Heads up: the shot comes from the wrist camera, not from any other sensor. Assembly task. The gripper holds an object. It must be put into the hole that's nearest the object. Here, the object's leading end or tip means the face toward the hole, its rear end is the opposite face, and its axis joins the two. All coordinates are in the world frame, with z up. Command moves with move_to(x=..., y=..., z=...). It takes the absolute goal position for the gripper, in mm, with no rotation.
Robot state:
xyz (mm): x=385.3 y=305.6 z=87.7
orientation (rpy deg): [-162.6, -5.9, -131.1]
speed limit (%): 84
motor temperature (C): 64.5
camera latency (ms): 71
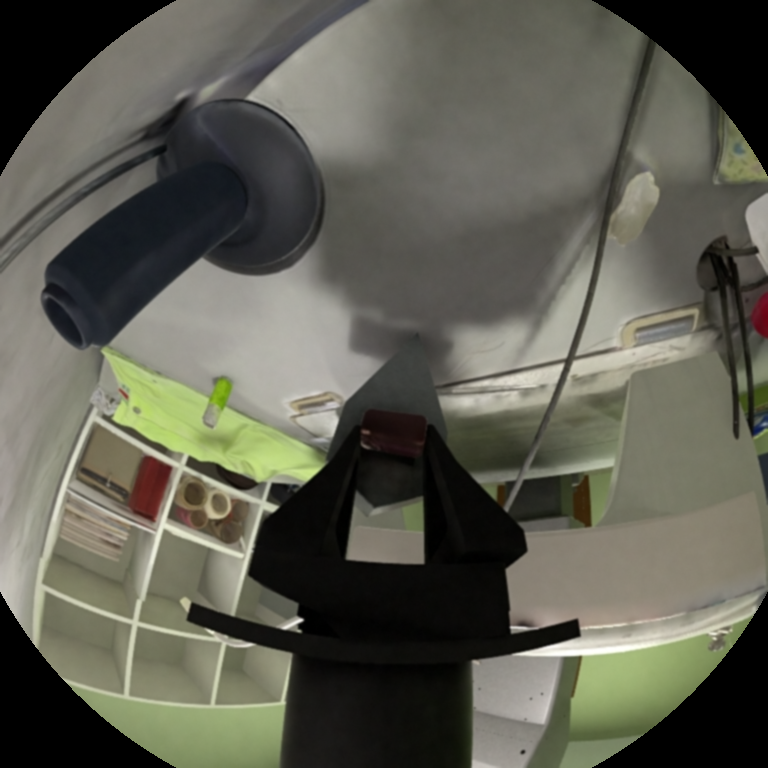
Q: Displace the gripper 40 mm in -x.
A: move_to(x=345.3, y=305.6, z=87.7)
